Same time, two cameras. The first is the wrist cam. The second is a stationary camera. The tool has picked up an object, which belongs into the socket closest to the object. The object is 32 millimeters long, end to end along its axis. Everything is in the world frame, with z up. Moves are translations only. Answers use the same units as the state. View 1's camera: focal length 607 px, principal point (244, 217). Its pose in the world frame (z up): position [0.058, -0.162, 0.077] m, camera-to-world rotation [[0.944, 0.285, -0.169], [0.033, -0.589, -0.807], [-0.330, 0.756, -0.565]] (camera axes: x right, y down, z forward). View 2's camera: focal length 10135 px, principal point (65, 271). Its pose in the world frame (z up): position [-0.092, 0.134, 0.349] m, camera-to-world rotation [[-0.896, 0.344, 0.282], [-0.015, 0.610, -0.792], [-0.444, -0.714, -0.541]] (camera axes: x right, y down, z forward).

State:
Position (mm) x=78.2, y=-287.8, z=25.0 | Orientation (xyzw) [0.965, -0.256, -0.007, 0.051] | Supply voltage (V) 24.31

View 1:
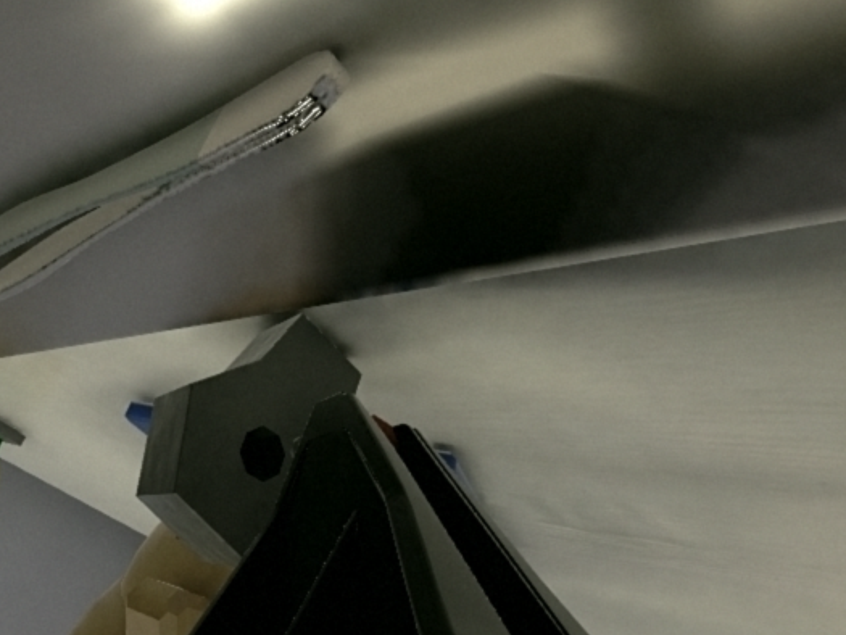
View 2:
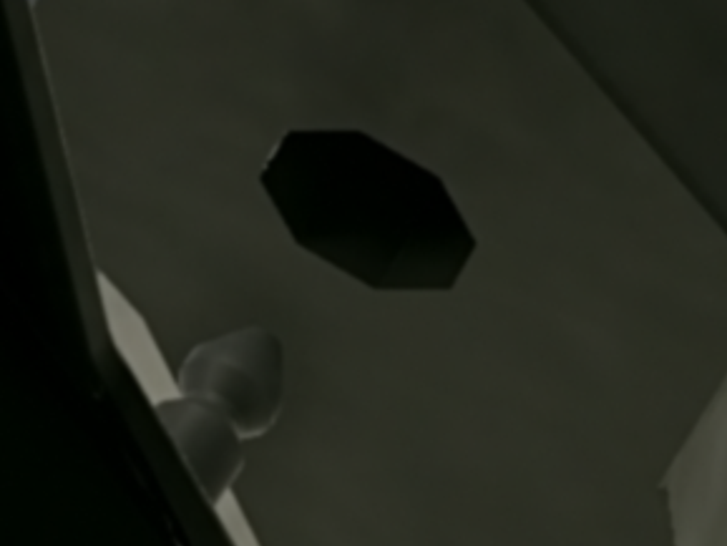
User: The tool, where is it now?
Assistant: x=78.2, y=-287.8, z=25.0
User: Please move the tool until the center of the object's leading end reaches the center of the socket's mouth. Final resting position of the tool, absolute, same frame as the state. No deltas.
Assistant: x=71.1, y=-294.0, z=26.4
